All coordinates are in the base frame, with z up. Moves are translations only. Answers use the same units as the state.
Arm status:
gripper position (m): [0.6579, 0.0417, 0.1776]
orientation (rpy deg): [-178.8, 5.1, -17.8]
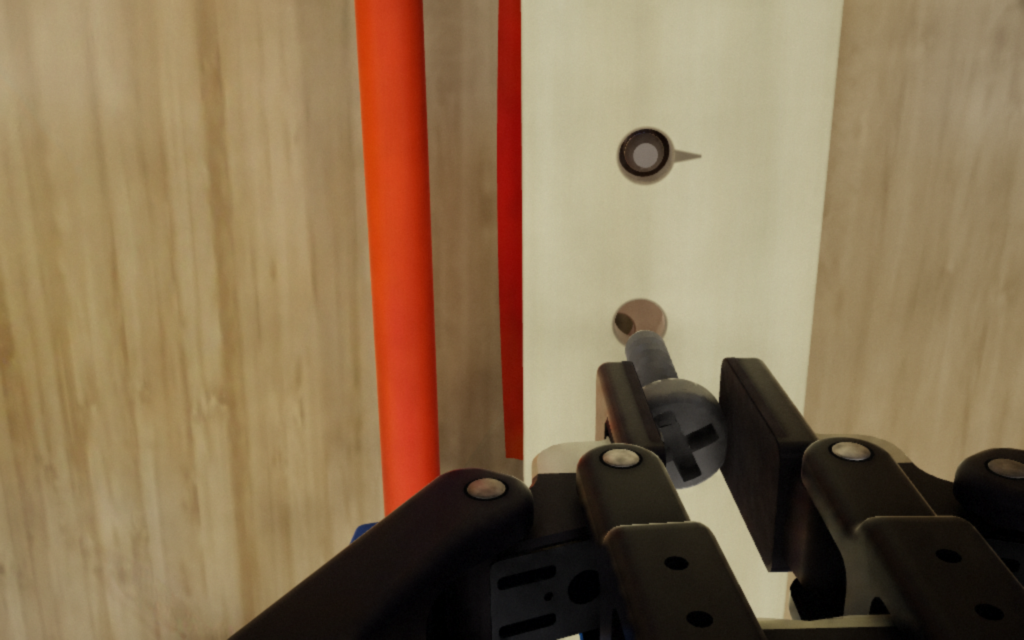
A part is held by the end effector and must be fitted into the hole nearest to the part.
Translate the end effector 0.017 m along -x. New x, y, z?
[0.6409, 0.0417, 0.1776]
